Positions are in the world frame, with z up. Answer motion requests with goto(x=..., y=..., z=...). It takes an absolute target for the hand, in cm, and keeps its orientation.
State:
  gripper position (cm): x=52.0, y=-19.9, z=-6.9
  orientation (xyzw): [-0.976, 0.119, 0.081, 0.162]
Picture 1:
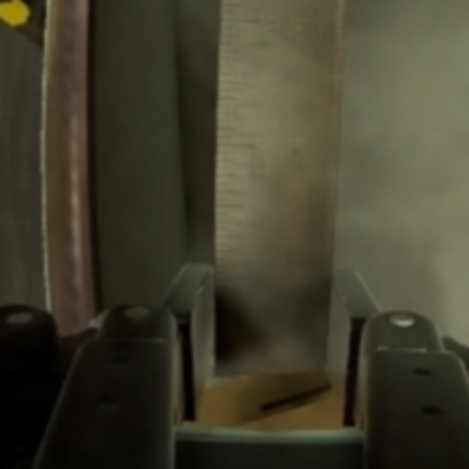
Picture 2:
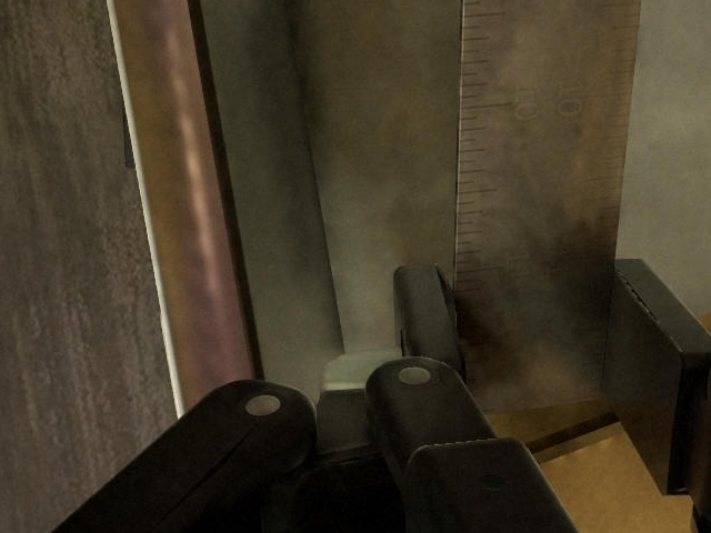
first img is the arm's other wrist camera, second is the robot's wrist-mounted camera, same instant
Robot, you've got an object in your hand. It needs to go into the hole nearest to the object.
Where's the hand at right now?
x=52.0, y=-19.9, z=-6.9
